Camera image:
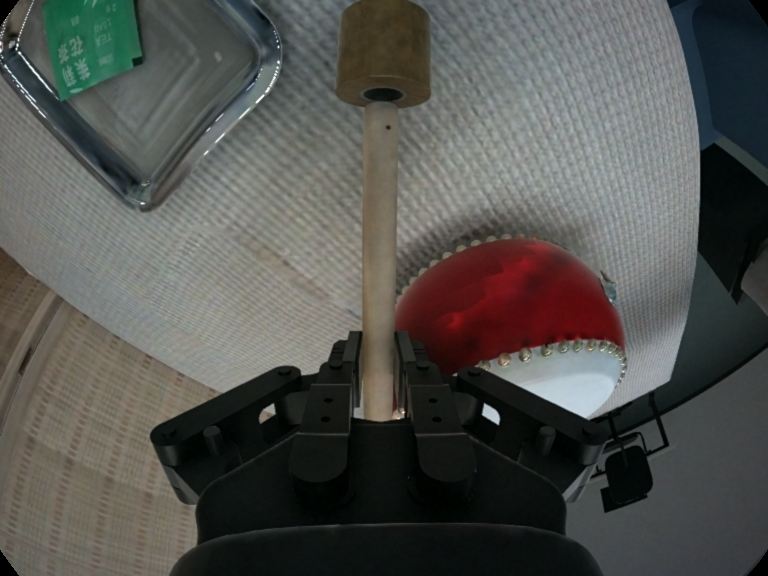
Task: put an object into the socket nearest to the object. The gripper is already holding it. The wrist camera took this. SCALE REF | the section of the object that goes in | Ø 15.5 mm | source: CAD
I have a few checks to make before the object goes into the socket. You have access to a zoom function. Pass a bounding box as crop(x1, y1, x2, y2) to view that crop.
crop(320, 30, 490, 200)
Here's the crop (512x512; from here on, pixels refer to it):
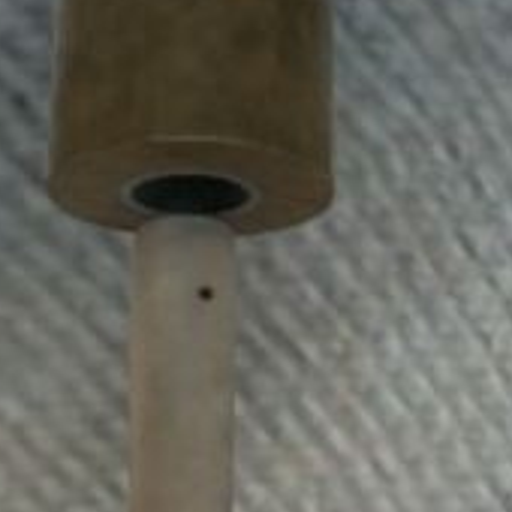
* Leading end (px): (184, 226)
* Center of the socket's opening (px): (190, 195)
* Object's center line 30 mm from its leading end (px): (182, 414)
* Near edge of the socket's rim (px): (191, 174)
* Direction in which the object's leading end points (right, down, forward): [0.01, -0.97, -0.23]
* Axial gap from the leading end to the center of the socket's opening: 2.2 mm
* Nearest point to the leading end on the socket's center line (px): (190, 209)
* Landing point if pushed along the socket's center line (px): (185, 214)

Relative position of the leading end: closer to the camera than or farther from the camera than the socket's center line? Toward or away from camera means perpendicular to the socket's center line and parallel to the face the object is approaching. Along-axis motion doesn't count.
Farther

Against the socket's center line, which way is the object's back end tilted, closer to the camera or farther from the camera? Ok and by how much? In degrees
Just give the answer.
Closer, 0.3 deg

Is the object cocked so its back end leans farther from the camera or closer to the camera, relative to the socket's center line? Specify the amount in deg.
Closer, 0.3 deg
